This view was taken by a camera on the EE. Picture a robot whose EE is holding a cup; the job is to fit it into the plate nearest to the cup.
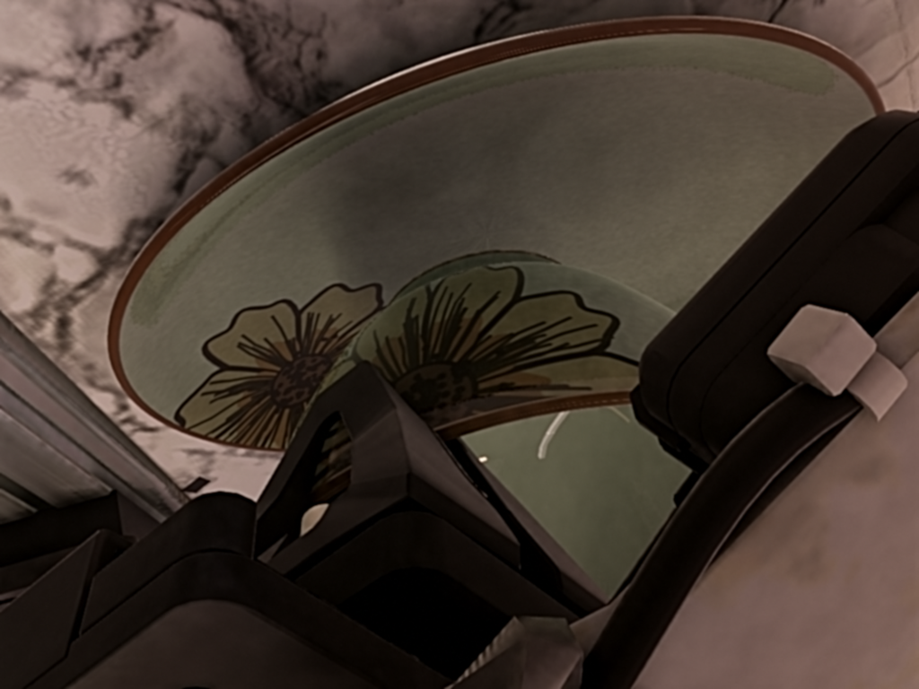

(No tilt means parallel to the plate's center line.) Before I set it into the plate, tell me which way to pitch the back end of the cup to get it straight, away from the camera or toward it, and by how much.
Away from the camera by 12°
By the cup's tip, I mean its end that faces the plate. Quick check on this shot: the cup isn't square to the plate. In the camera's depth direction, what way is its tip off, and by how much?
Away from the camera, 12°
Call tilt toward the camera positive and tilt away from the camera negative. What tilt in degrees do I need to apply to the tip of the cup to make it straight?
+12°
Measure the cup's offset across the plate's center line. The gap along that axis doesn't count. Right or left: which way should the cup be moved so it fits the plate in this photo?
right
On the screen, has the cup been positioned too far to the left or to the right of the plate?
It has been positioned too far to the left.
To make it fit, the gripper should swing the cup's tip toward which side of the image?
Left
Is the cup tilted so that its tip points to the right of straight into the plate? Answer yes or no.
yes
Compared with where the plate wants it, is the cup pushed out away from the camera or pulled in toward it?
Pulled in
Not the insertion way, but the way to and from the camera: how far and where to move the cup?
10.5 mm farther from the camera
